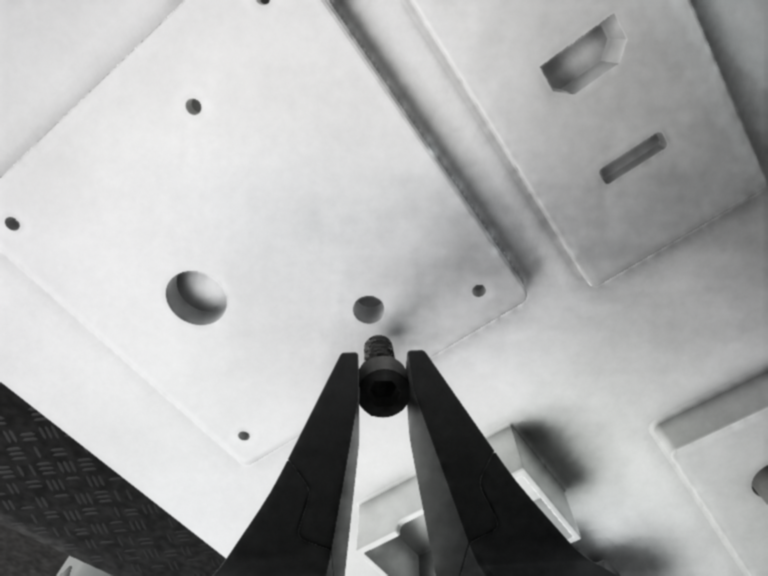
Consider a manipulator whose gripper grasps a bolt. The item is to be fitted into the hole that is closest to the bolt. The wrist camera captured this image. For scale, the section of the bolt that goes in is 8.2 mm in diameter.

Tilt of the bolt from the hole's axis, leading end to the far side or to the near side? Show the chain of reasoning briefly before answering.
Leading end at (378, 347)
20 mm back along its center line: (381, 378)
If it were straight, that would be at (376, 390)
The difference has a component of 11.9 px to the near side
At about 3.27 px/mm, that's 11.9 / 3.27 = 3.6 mm
Its tail end leans asin(3.6 / 20) = 10° that way, so its leading end points to the far side
Answer: far side
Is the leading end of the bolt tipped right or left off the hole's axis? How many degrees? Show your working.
Leading end at (378, 347)
20 mm back along its center line: (381, 378)
If it were straight, that would be at (376, 390)
The difference has a component of 4.8 px right
At about 4.01 px/mm, that's 4.8 / 4.01 = 1.2 mm
Its tail end leans asin(1.2 / 20) = 3° that way, so its leading end points left
Answer: 3° left
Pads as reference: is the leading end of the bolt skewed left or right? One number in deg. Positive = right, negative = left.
0
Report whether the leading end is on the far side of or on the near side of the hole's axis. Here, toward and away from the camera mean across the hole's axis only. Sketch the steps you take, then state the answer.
Leading end at (378, 347), hole at (368, 310)
Gap along the axis ≈ 5.6 mm
Pushed straight in, it lands at (378, 337)
Its miss has a component of 26.7 px to the far side
Scale that way ≈ 2.98 px/mm
Offset = 26.7 / 2.98 = 9.0 mm
Answer: far side
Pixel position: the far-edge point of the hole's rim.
(368, 323)
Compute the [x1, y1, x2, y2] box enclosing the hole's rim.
[353, 296, 384, 323]
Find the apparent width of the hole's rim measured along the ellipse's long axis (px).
31
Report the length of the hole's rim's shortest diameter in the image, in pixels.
27
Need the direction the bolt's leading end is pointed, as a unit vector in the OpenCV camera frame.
[-0.06, -0.27, 0.96]
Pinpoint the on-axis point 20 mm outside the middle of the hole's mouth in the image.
(366, 347)
